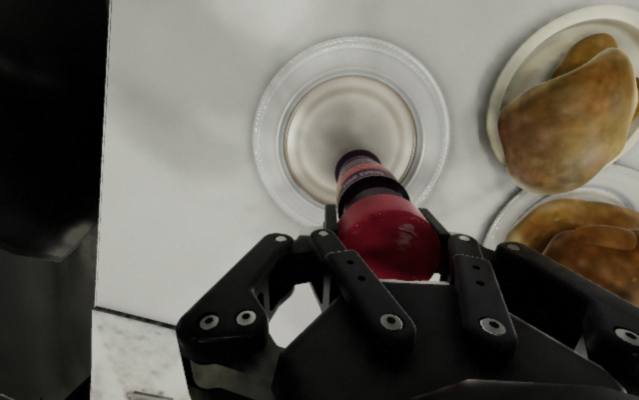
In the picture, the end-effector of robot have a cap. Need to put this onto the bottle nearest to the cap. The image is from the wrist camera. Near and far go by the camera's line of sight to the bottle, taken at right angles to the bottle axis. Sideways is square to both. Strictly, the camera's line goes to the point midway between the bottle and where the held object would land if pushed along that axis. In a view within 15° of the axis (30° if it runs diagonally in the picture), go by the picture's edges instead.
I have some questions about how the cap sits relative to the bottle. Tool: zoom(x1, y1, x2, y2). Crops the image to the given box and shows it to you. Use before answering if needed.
zoom(270, 140, 450, 320)
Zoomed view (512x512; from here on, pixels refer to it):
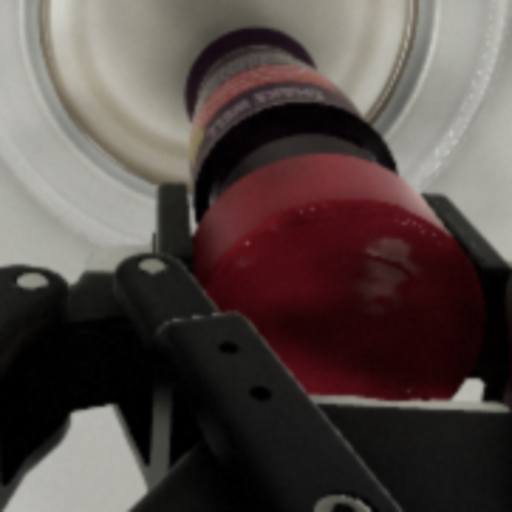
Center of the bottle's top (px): (304, 220)
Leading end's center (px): (313, 274)
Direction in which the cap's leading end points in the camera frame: [0.02, -0.37, 0.93]
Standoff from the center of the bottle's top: 30.5 mm
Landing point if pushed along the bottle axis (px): (288, 208)

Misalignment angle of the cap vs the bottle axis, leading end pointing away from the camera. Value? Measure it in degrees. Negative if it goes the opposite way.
0

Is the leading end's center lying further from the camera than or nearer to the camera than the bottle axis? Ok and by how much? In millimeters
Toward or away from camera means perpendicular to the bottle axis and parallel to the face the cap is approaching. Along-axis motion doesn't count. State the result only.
4.4 mm nearer

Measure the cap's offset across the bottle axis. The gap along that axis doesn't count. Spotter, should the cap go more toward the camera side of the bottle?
No
